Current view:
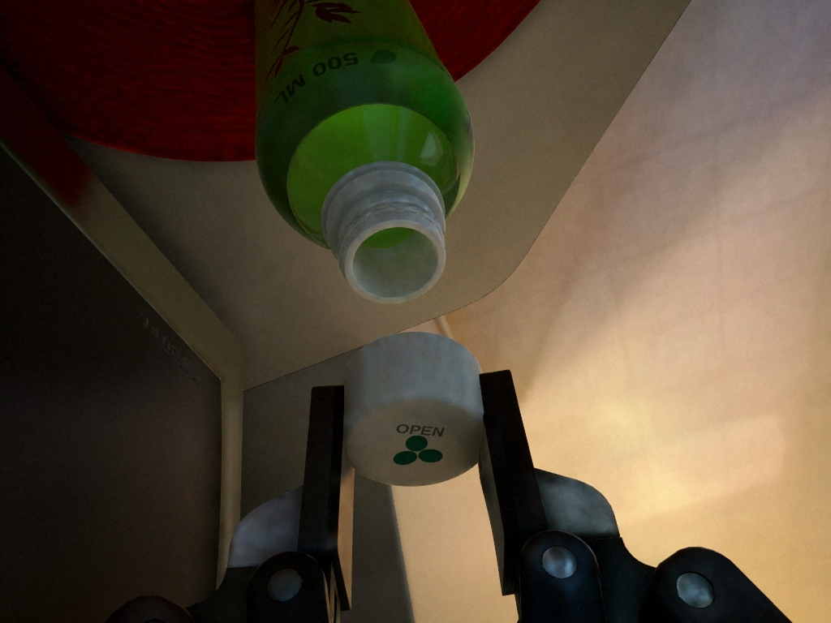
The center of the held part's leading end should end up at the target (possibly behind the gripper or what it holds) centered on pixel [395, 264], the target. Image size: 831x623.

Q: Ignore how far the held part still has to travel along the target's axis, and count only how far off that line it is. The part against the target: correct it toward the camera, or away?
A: toward the camera

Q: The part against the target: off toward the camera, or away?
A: away

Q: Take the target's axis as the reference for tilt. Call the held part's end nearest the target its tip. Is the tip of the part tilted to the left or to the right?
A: The tip is tilted to the right.

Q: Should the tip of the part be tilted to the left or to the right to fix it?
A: The tip should be tilted to the left.

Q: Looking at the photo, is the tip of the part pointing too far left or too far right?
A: It's pointing too far right.

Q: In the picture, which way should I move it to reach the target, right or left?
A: right
